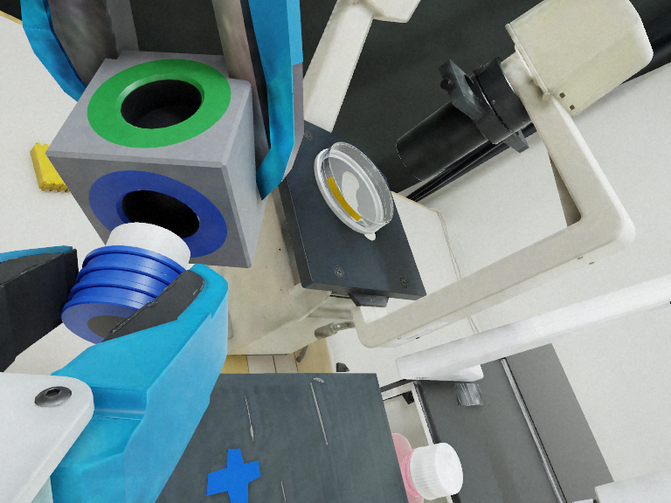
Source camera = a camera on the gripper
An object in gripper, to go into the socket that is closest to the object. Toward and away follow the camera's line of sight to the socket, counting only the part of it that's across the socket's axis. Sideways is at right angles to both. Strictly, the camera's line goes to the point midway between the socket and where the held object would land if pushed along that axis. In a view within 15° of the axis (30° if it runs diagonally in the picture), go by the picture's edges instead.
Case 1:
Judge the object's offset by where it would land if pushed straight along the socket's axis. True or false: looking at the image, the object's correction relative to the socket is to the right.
False
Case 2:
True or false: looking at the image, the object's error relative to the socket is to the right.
True
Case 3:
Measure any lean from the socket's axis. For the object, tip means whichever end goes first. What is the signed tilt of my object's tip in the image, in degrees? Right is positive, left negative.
-1.8°
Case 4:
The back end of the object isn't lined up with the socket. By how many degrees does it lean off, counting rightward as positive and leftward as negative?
+1.8°
